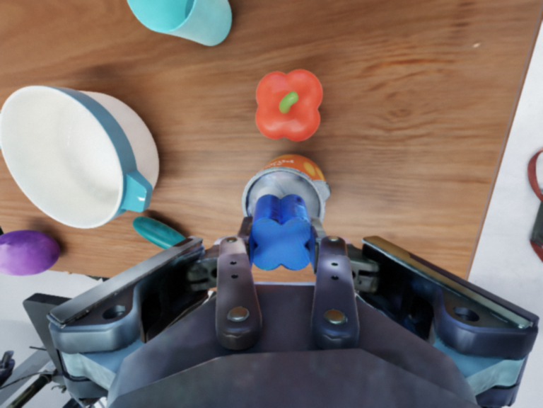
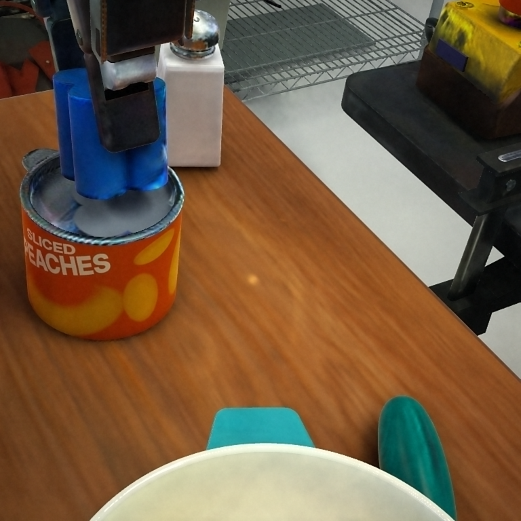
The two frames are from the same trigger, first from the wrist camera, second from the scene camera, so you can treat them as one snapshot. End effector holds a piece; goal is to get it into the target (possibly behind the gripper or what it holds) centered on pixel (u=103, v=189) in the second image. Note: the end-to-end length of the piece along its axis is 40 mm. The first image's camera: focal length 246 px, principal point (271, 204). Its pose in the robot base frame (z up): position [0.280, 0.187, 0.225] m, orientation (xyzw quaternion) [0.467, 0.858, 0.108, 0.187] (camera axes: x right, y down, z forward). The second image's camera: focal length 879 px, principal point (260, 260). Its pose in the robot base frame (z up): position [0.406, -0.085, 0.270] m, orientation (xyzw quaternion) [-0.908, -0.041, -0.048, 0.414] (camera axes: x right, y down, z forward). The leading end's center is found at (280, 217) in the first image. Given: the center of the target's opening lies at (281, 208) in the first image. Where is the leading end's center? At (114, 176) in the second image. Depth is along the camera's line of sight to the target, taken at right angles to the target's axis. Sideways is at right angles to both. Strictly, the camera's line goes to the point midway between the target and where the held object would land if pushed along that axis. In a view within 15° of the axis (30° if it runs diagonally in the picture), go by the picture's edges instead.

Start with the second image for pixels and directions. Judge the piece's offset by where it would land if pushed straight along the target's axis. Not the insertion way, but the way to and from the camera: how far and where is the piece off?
2 mm too far from the camera
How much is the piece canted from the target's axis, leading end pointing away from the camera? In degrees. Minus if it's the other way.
-11
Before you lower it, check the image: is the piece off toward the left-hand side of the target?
No
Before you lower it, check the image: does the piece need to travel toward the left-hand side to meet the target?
Yes
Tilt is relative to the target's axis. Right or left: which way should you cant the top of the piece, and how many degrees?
Right, 4 degrees
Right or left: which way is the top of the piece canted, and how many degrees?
Left, 4 degrees
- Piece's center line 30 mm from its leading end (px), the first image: (281, 237)
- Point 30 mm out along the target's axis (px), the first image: (273, 225)
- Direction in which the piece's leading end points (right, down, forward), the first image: [0.02, -0.38, 0.92]
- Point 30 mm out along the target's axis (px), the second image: (103, 126)
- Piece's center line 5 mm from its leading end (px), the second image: (113, 164)
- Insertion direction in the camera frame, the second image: [-0.12, 0.75, 0.65]
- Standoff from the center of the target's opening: 6 mm
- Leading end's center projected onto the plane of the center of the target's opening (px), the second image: (114, 187)
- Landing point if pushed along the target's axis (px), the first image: (281, 214)
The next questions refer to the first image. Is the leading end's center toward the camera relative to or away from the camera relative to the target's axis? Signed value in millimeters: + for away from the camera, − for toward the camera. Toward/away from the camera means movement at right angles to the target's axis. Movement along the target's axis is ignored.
4
